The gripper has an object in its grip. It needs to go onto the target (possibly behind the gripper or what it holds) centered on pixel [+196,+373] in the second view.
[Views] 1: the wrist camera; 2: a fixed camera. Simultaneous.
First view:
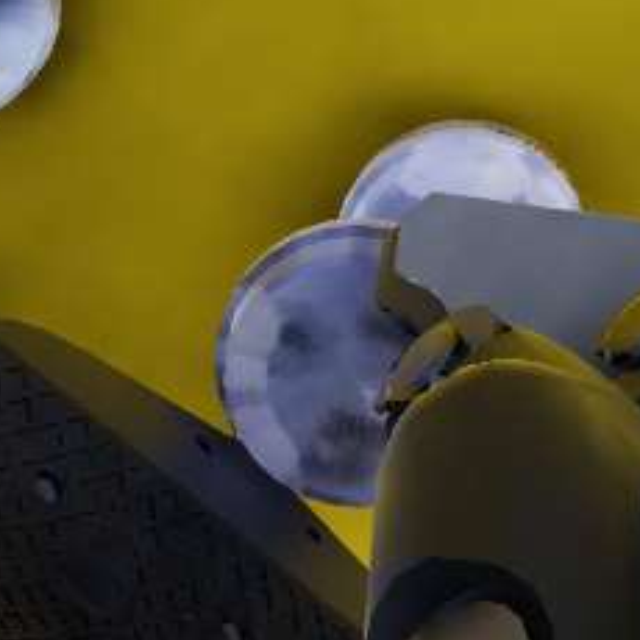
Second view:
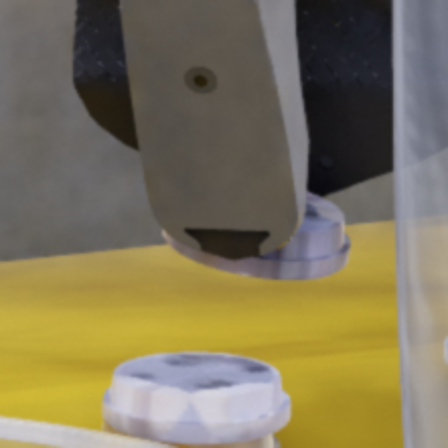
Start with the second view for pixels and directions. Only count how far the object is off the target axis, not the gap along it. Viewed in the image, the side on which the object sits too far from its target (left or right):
Right
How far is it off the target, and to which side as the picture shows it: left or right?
7.5 mm to the right
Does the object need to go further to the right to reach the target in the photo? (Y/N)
N
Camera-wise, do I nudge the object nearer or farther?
nearer
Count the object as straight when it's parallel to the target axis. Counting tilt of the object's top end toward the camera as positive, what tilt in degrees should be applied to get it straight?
-4°
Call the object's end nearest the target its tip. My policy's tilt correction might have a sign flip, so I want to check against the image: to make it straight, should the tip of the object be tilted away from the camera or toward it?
The tip should be tilted toward the camera.
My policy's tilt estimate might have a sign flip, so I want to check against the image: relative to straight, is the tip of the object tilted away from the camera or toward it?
The tip is tilted away from the camera.
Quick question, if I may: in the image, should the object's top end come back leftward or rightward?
It should come back 8° leftward.
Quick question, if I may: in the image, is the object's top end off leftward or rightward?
It is off 8° rightward.
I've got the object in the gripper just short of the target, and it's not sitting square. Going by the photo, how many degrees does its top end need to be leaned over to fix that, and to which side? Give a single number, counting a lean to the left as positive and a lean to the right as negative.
8°
